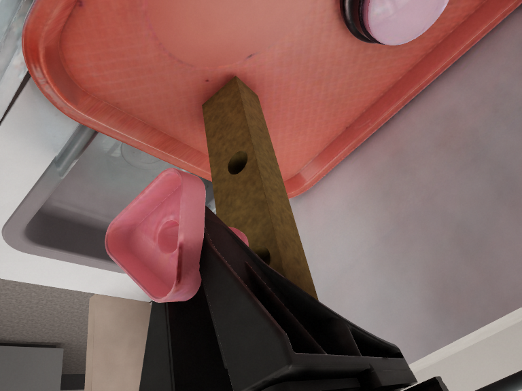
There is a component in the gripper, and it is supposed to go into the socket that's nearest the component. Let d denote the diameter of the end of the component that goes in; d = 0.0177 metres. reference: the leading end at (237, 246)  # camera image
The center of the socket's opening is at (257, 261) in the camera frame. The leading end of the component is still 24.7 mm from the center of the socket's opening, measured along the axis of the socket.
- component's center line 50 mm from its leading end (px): (159, 235)
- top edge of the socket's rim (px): (263, 245)
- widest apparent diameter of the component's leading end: 31 px
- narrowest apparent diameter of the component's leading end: 24 px
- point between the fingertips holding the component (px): (183, 214)
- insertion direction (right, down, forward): [0.62, 0.37, 0.69]
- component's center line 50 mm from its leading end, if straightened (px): (154, 213)
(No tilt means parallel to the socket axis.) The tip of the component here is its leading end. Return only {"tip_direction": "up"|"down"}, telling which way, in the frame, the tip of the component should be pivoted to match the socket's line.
{"tip_direction": "down"}
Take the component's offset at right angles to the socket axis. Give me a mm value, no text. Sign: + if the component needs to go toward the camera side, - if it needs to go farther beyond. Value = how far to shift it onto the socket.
-6.2
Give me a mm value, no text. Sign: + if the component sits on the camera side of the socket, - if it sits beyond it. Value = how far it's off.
6.2
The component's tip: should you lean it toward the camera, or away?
toward
